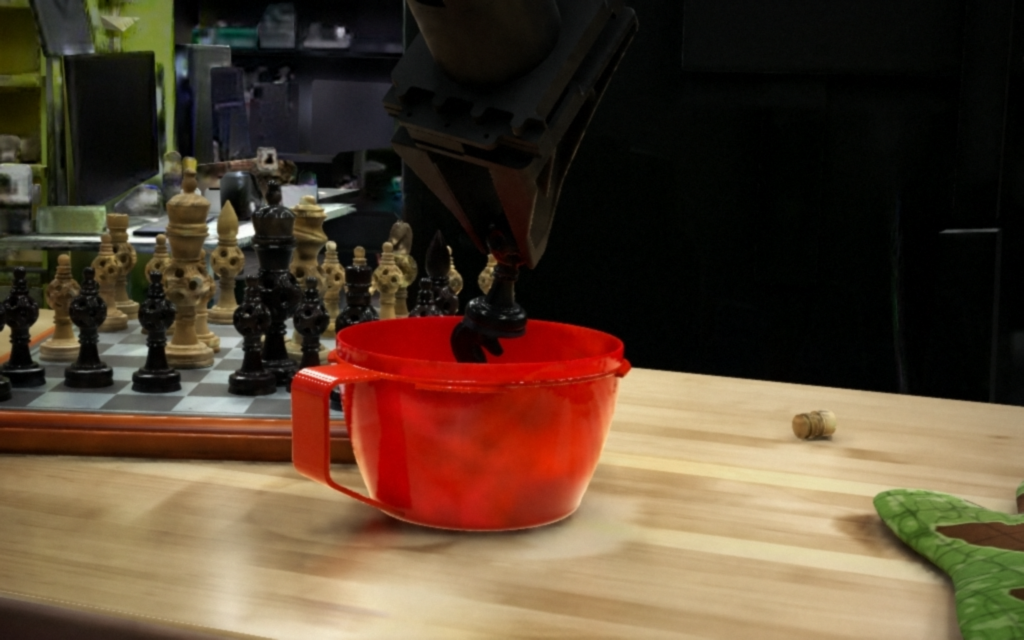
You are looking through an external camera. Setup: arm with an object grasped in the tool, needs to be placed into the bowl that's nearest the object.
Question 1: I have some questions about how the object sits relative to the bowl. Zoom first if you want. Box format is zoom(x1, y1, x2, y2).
zoom(240, 150, 730, 640)
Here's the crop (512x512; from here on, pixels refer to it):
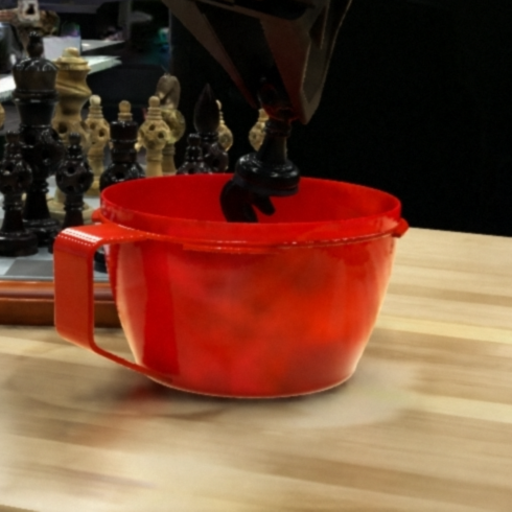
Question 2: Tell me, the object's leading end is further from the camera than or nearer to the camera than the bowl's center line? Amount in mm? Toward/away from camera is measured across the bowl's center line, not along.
Hard to tell from this view: probably between 3.0 mm nearer and 9.0 mm further. A closer look or another angle would help.
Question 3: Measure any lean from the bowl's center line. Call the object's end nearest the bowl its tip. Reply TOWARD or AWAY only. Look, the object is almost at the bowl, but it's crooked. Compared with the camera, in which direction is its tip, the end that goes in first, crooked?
AWAY
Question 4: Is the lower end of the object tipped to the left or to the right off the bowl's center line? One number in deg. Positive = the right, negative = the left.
-9.3
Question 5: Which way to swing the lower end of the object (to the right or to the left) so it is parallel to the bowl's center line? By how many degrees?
right, 9.3°
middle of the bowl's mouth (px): [251, 196]
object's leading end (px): [265, 184]
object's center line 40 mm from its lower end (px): [282, 102]
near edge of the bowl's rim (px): [249, 223]
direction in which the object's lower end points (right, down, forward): [-0.20, 0.92, 0.33]
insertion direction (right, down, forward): [-0.03, 0.99, 0.16]
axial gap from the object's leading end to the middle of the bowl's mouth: 6.2 mm
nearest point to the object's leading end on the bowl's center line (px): [251, 183]
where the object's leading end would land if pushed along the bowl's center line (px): [265, 197]
